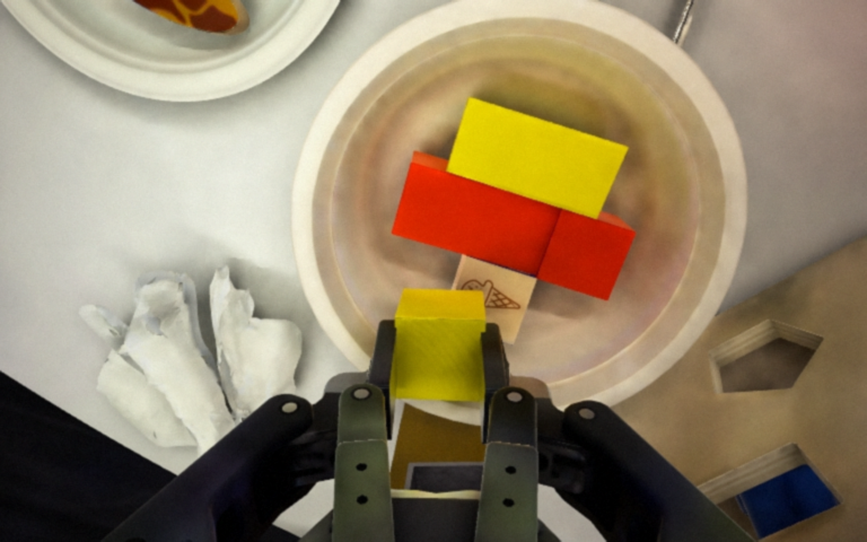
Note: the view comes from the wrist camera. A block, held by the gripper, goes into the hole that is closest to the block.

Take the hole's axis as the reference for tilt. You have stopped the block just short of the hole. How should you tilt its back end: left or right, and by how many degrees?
Left, 5°
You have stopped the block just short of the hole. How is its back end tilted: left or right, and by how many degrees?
Right, 5°
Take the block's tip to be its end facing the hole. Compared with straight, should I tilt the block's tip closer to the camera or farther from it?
Farther from the camera.
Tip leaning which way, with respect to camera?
Toward the camera.
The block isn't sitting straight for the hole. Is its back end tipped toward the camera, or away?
Away
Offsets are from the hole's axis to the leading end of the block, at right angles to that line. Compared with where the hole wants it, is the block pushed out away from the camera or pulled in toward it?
Pushed out
